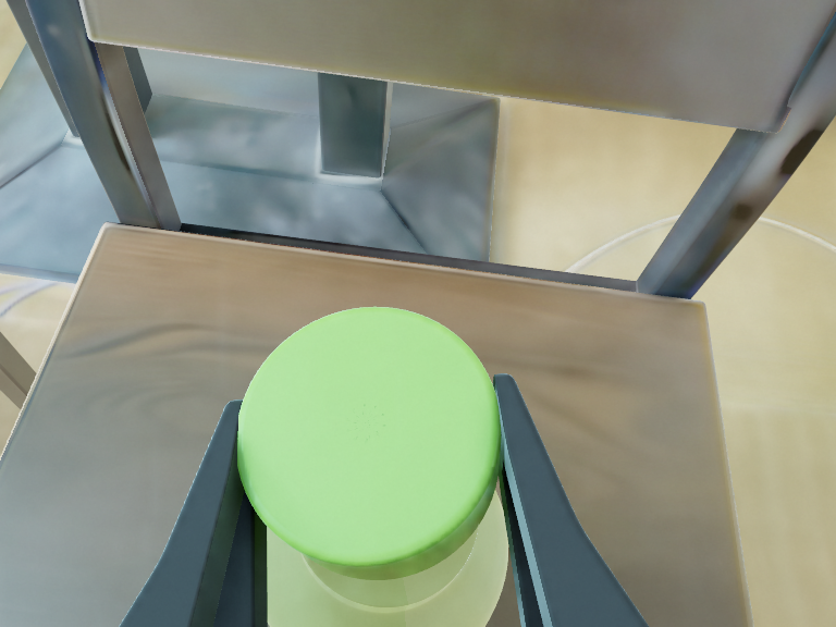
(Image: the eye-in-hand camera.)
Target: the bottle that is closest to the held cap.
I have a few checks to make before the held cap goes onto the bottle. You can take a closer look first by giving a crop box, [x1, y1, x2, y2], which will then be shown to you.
[150, 157, 620, 627]
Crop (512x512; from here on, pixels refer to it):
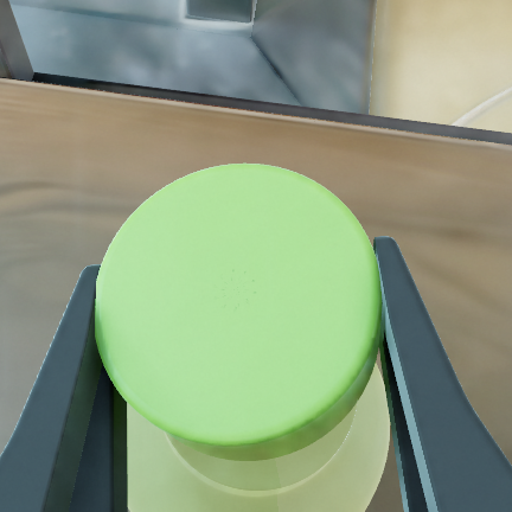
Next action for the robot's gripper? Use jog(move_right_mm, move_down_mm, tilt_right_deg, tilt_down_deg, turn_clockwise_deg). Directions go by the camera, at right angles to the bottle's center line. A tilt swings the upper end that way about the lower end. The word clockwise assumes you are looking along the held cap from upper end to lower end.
jog(2.1, 6.6, 10, -2, 0)
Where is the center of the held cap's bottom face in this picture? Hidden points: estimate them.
x=252, y=326
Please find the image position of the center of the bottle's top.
x=258, y=380
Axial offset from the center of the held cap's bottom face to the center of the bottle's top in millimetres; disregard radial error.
Can't tell exactly when looking along the axis: probably 2 to 19 mm. A look from the side would settle it.
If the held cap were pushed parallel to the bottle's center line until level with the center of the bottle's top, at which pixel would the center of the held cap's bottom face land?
x=248, y=348
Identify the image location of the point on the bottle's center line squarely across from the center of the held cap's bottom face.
x=262, y=361
